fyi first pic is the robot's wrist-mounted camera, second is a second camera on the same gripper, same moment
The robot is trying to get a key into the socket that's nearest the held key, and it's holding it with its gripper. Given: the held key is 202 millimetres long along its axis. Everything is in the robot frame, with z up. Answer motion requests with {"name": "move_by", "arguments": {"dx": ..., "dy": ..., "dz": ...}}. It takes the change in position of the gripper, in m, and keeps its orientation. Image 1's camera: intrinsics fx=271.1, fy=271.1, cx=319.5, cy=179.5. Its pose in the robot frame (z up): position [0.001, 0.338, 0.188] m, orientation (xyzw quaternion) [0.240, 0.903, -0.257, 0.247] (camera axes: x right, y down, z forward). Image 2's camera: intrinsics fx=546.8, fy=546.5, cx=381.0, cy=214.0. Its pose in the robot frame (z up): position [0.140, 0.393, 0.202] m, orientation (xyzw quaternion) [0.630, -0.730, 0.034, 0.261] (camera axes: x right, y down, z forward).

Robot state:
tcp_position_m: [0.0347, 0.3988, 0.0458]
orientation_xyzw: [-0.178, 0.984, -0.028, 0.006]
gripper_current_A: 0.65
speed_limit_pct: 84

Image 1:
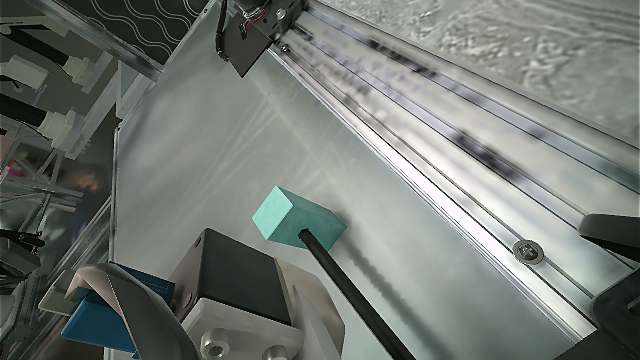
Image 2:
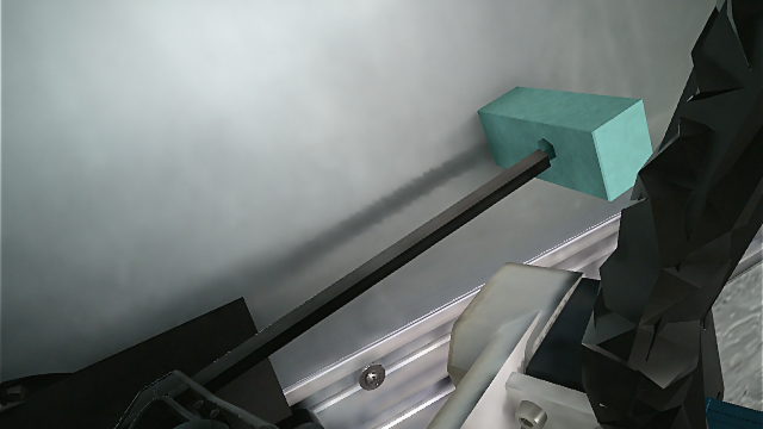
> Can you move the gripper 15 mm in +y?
{"name": "move_by", "arguments": {"dx": 0.0000, "dy": 0.0150, "dz": 0.0000}}
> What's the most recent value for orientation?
[-0.178, 0.984, -0.028, 0.006]
